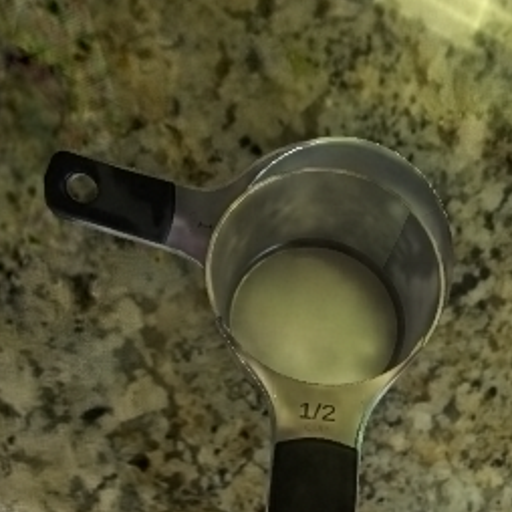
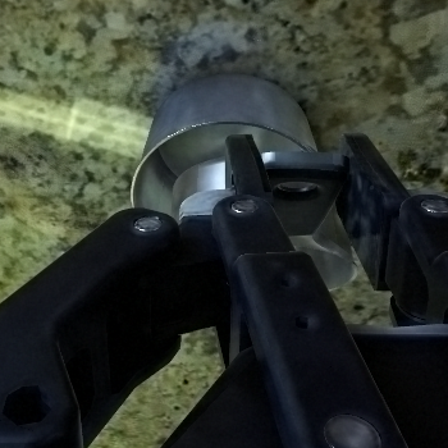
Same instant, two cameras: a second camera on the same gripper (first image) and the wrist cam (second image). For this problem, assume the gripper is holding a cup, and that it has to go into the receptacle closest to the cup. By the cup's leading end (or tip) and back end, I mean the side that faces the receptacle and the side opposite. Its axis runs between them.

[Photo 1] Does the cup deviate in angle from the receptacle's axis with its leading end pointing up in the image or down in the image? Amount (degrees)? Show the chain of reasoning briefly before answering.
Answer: Leading end at (315, 323)
30 mm back along its center line: (325, 281)
If it were straight, that would be at (326, 325)
The difference has a component of 43.9 px up in the image
At about 3.4 px/mm, that's 43.9 / 3.4 = 12.9 mm
Its back end leans asin(12.9 / 30) = 25° that way, so its leading end points down in the image
So: down, 25 degrees
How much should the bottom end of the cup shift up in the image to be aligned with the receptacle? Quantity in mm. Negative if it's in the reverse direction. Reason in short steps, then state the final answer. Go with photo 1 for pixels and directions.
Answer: Leading end at (315, 323), receptacle at (340, 266)
Gap along the axis ≈ 13.6 mm
Pushed straight in, it lands at (311, 323)
Its miss has a component of 57.1 px down in the image
Scale that way ≈ 2.79 px/mm
Offset = 57.1 / 2.79 = 20.5 mm
So: 20.5
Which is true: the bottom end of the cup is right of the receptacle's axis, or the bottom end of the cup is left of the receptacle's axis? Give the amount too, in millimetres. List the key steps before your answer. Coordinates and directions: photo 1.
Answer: Leading end at (315, 323), receptacle at (340, 266)
Gap along the axis ≈ 13.6 mm
Pushed straight in, it lands at (311, 323)
Its miss has a component of 28.2 px left
Scale that way ≈ 2.66 px/mm
Offset = 28.2 / 2.66 = 10.6 mm
So: left, 10.6 mm
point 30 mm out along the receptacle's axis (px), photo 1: (353, 258)
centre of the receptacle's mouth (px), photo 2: (229, 202)
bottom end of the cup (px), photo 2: (254, 187)
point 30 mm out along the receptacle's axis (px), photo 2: (229, 254)
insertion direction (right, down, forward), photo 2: [0.09, -0.53, 0.84]
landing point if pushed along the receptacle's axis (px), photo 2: (253, 165)
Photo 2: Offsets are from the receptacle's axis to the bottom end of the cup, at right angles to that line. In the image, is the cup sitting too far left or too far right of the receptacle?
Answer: Right
